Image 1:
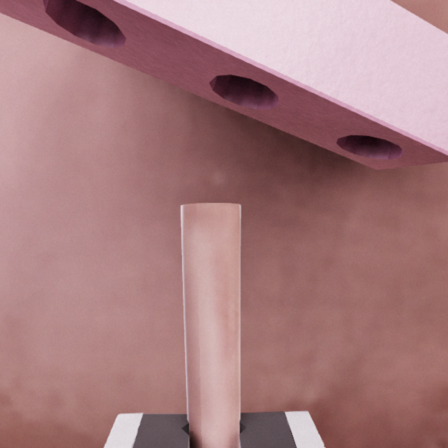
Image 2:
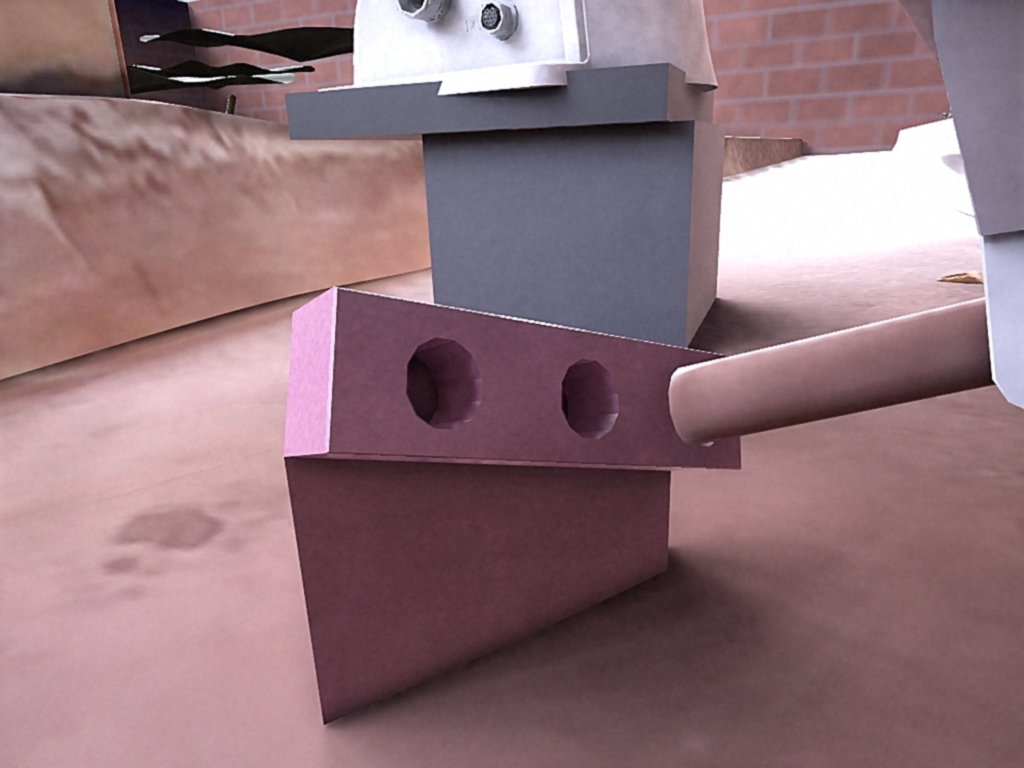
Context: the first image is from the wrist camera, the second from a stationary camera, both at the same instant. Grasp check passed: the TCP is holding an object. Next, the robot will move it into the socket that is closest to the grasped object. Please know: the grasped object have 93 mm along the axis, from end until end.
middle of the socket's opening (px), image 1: (244, 93)
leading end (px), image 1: (210, 205)
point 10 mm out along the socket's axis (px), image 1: (228, 144)
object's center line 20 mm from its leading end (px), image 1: (211, 306)
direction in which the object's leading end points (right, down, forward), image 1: [-0.01, -1.00, -0.02]
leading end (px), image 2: (686, 406)
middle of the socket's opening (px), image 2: (590, 398)
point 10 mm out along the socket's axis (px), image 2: (629, 393)
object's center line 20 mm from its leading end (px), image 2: (820, 386)
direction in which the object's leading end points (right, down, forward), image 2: [-0.77, 0.16, 0.61]
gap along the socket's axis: 21.7 mm
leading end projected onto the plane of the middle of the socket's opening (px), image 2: (594, 416)
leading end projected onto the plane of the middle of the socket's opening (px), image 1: (242, 99)
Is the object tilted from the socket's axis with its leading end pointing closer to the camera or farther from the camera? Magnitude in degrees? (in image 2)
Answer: 17° closer
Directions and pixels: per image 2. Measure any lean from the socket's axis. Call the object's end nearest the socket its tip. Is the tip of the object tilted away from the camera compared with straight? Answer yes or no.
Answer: no
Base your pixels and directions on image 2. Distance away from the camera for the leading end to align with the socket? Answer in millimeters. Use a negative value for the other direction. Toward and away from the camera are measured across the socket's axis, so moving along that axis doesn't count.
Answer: -0.4
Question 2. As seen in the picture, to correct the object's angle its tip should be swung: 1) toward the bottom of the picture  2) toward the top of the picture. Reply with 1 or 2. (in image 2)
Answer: 2
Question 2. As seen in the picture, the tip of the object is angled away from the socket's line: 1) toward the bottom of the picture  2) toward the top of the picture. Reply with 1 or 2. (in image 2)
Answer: 1
